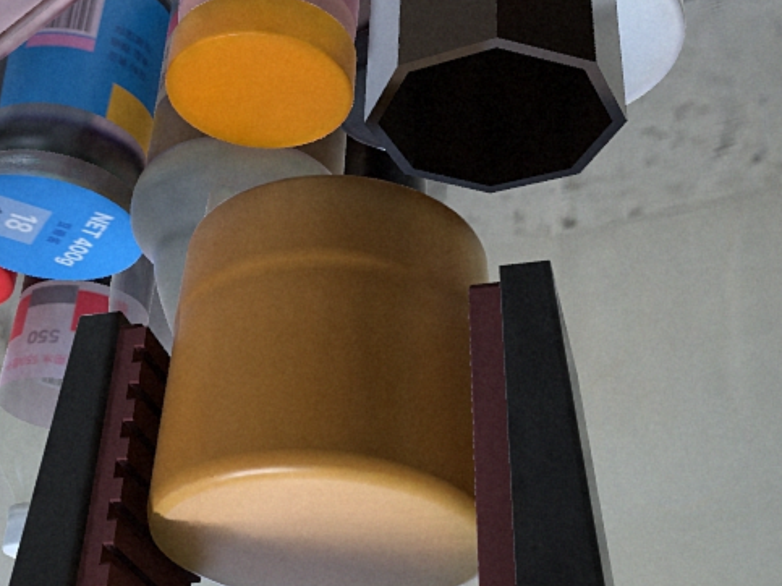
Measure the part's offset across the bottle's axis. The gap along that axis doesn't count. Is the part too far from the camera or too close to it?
Too far from the camera, by 6.7 mm.
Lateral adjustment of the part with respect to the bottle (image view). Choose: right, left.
Right
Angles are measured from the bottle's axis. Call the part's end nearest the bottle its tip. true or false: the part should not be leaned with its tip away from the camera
true
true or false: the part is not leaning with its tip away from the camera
false
